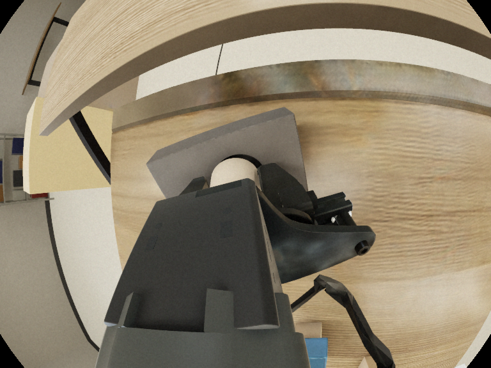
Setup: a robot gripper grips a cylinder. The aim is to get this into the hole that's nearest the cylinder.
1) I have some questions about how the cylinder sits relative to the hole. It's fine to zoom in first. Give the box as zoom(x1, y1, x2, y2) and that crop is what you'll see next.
zoom(170, 120, 290, 240)
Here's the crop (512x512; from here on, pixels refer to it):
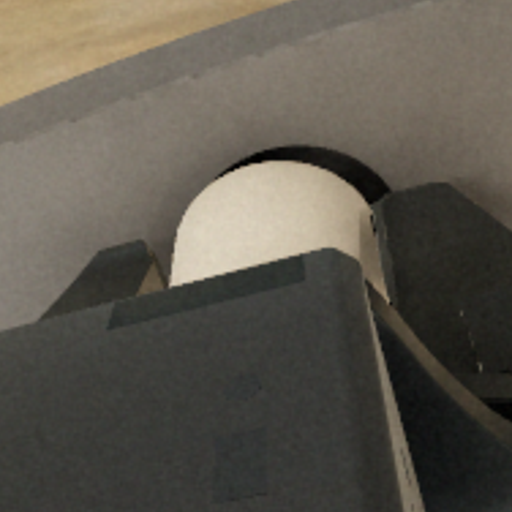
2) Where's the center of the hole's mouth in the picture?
[296, 244]
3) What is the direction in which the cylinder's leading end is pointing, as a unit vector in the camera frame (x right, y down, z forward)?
[-0.07, -0.53, 0.84]
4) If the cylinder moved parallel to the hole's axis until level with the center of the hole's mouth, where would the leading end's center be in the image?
[277, 245]
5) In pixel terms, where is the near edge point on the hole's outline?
[290, 143]
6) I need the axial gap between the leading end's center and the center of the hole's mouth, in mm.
1.9 mm
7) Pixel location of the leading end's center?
[278, 251]
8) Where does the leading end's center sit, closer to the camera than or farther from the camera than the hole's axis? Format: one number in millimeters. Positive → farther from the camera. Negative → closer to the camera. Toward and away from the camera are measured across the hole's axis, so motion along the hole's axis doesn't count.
-0.2
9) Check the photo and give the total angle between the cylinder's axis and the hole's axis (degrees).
1°
